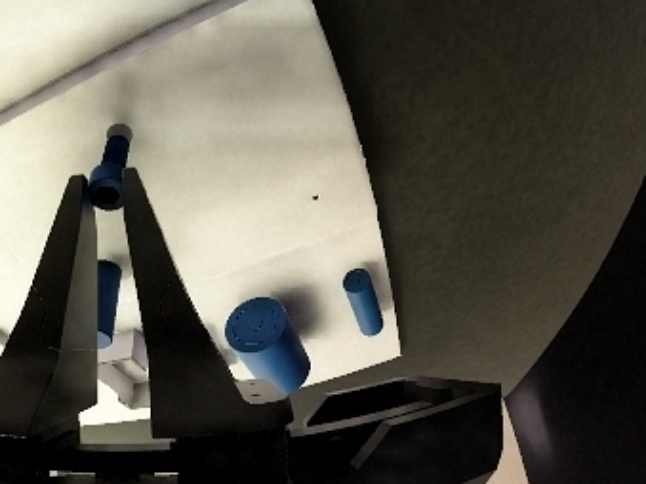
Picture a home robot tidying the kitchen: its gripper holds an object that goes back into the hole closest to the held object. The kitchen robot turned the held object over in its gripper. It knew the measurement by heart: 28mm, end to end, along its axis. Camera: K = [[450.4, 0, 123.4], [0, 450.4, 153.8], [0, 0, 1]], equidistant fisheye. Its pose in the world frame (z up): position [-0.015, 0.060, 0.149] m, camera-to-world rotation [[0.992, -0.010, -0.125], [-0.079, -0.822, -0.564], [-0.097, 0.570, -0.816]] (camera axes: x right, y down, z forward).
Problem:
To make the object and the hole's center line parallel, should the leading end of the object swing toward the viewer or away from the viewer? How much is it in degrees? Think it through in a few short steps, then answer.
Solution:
If it were straight, the object would be seen about 34° from end-on
It's seen about 32° from end-on
Its back end leans 34 - 32 = 2° toward the viewer, so its leading end points away from the viewer
So: Toward, 2°

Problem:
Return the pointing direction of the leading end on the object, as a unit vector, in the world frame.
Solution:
[0.00, -0.03, -1.00]

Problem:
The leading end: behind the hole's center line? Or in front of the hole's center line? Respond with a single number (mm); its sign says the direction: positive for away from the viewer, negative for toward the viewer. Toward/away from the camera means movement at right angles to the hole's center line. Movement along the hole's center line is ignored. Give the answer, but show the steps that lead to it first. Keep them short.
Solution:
Leading end at (118, 144), hole at (119, 135)
Gap along the axis ≈ 0.7 mm
Pushed straight in, it lands at (118, 143)
Its miss has a component of 8.3 px away from the viewer
Scale that way ≈ 2.43 px/mm
Offset = 8.3 / 2.43 = 3.4 mm
So: 3.4

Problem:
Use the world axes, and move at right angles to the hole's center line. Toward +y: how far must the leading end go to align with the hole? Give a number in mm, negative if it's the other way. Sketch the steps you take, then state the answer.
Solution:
Move to the right ≈ 0.0 mm, along [0.97, -0.24, 0.00]
Move away from the viewer ≈ -3.4 mm, along [-0.24, -0.97, 0.00]
y: 0.0 × -0.24 + -3.4 × -0.97 = 3.3 mm
So: 3.3

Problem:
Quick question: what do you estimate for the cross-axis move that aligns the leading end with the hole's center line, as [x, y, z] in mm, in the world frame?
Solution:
[0.8, 3.3, 0.0]
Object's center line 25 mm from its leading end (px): (108, 188)
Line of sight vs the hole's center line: 33°
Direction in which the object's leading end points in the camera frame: [0.10, -0.54, 0.83]
